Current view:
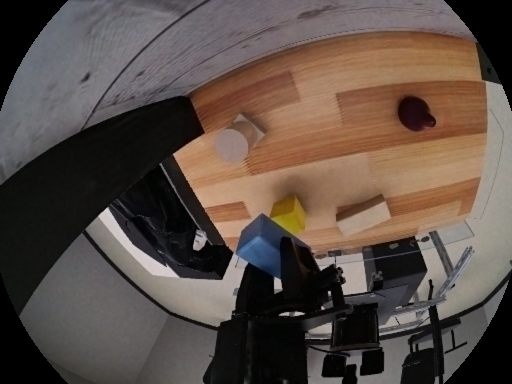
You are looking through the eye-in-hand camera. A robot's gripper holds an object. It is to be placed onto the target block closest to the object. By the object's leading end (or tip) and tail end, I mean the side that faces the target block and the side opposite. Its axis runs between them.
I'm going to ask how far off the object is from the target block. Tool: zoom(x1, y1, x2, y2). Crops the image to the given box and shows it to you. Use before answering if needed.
zoom(210, 180, 330, 300)
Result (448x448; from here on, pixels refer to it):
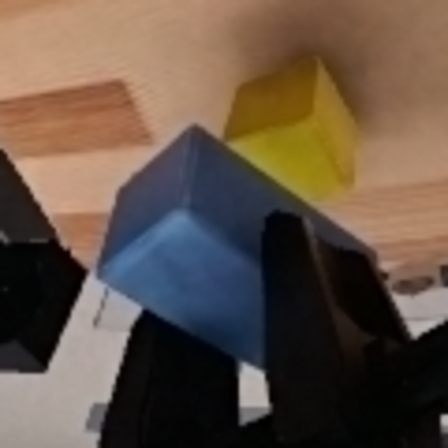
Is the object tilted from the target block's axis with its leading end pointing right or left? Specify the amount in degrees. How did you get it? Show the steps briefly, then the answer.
Leading end at [252, 223]
20 mm back along its center line: [249, 286]
If it were straight, that would be at [236, 289]
The difference has a component of 11.9 px right
At about 4.56 px/mm, that's 11.9 / 4.56 = 2.6 mm
Its tail end leans asin(2.6 / 20) = 7° that way, so its leading end points left
Final answer: Left, 7 deg
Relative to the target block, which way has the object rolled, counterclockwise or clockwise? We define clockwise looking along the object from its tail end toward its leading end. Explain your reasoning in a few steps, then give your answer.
Across its leading end, its midline runs from [152, 155] to [337, 278]
Matched to the target block, that would run from [187, 134] to [304, 293]
So it's rolled about 19° counterclockwise
Final answer: Counterclockwise
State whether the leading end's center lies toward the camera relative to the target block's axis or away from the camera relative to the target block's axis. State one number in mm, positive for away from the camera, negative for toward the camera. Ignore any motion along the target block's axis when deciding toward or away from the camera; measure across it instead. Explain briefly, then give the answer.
Leading end at [252, 223], target block at [286, 170]
Gap along the axis ≈ 32.7 mm
Pushed straight on, it lands at [272, 134]
Its miss has a component of 32.5 px toward the camera
Scale that way ≈ 2.6 px/mm
Offset = 32.5 / 2.6 = 12.5 mm
Final answer: -12.5
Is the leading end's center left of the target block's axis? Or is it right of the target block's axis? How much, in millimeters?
Left, 6.0 mm
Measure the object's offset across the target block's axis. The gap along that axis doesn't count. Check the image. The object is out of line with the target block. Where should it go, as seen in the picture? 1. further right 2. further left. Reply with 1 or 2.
1
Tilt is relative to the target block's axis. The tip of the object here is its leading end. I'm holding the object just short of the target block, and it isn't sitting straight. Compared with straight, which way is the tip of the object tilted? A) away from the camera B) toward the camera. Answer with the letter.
A
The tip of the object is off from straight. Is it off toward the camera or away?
away
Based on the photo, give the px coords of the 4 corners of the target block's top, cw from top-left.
[216, 145], [310, 117], [354, 193], [266, 215]
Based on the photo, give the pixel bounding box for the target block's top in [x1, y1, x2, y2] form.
[216, 117, 354, 215]
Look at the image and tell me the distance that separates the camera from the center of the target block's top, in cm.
19.8 cm
